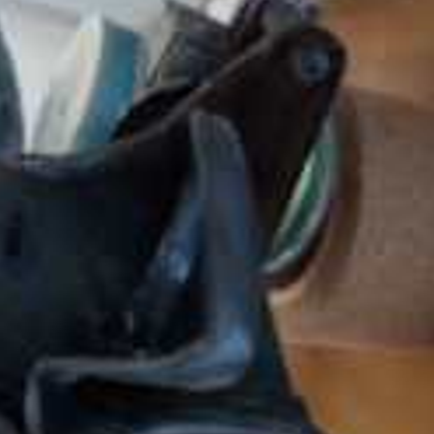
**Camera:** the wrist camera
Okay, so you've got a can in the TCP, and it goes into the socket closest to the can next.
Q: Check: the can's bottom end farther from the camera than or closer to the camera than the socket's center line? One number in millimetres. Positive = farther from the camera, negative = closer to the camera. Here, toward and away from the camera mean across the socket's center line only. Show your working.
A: Leading end at (283, 184), socket at (286, 204)
Gap along the axis ≈ 6.0 mm
Pushed straight in, it lands at (305, 189)
Its miss has a component of 15.8 px closer to the camera
Scale that way ≈ 1.87 px/mm
Offset = 15.8 / 1.87 = 8.4 mm
Final answer: -8.4
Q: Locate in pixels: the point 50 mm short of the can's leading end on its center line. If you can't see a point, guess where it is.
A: (91, 119)
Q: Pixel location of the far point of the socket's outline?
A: (250, 196)
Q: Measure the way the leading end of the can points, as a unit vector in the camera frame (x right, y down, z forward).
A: [0.85, 0.36, 0.39]
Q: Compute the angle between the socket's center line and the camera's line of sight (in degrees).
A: 63 degrees
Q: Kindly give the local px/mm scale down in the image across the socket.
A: 3.9
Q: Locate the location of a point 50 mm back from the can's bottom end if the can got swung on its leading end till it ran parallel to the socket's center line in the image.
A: (83, 139)
